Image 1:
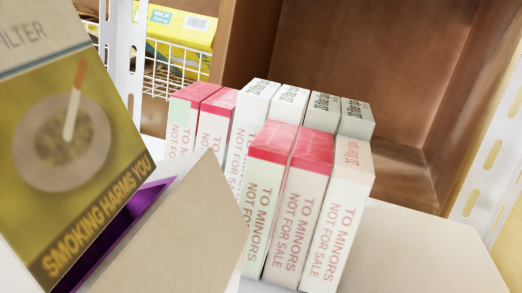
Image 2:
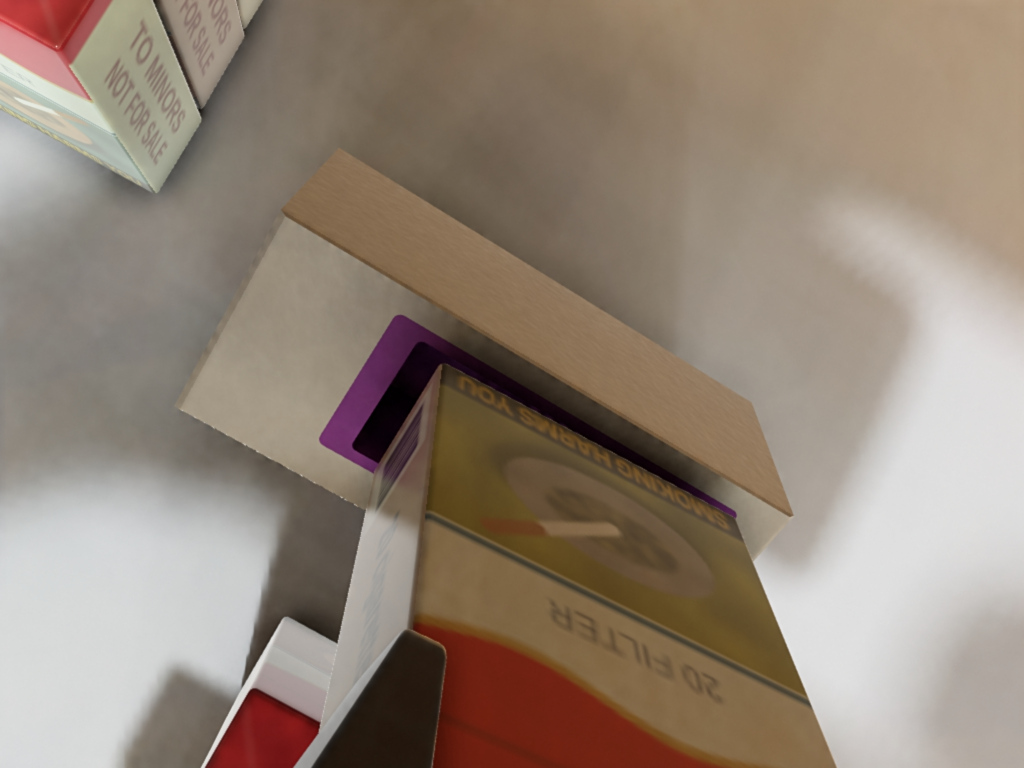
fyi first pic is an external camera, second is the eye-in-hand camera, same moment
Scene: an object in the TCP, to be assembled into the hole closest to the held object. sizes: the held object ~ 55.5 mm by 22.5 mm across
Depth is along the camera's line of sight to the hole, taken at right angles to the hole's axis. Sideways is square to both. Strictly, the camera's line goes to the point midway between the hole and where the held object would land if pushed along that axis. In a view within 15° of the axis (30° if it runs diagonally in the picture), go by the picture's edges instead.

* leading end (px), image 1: [84, 223]
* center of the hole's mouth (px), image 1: [95, 236]
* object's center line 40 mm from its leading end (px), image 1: [3, 97]
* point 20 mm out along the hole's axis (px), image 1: [61, 181]
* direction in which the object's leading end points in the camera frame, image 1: [0.33, 0.86, 0.38]
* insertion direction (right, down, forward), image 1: [0.36, 0.88, 0.32]
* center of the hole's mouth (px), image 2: [529, 478]
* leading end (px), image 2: [557, 494]
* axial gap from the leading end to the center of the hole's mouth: 7.0 mm
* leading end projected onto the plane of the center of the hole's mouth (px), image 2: [558, 473]
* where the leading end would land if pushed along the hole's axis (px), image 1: [96, 242]
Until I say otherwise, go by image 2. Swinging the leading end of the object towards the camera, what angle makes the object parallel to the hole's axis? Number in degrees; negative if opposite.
+1
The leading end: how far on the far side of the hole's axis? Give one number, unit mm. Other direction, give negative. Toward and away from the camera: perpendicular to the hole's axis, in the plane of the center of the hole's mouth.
-1.2
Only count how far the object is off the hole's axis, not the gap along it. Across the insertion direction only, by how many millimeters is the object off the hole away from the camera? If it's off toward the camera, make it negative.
-1.2 mm
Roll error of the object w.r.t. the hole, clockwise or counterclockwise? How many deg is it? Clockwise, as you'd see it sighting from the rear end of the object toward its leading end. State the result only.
counterclockwise, 1 degree
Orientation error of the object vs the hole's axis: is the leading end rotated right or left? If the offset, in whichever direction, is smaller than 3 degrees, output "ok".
left
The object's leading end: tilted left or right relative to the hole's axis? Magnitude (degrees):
left, 4 degrees
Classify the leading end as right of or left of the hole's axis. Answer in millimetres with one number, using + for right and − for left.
+4.8
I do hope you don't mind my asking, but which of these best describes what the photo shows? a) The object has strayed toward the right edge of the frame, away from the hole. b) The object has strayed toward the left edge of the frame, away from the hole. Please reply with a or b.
a
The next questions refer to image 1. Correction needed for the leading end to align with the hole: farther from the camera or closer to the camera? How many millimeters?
farther, 4.9 mm
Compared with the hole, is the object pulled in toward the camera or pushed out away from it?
Pulled in
